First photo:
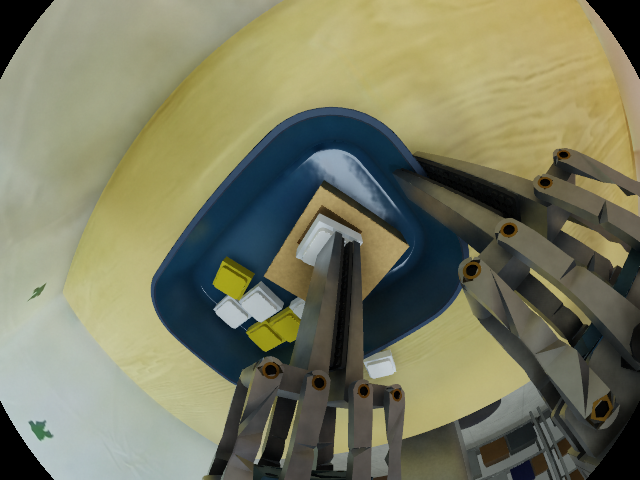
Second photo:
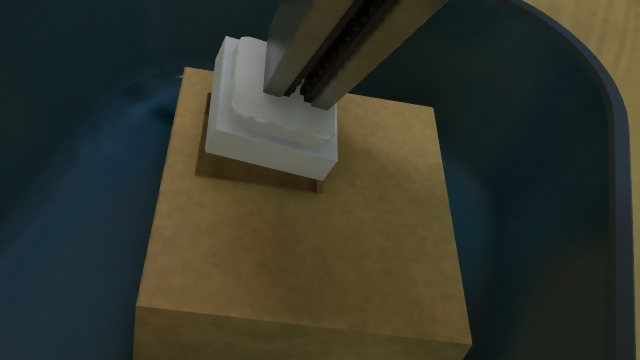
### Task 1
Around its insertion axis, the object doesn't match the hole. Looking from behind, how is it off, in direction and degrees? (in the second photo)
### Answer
Counter-clockwise by 2°
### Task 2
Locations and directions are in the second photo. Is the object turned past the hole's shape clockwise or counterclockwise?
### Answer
counterclockwise
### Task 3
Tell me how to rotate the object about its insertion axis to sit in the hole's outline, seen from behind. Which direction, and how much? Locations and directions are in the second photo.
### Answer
Clockwise, 2 degrees
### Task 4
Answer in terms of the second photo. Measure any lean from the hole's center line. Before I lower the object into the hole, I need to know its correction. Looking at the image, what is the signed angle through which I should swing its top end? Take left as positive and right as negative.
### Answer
12°
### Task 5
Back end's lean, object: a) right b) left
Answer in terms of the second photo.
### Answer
a
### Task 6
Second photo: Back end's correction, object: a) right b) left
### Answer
b
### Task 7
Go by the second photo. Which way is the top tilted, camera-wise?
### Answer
Toward the camera.
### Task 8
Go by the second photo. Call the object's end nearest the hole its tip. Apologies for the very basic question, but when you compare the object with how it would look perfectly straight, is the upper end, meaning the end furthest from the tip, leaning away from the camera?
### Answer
No
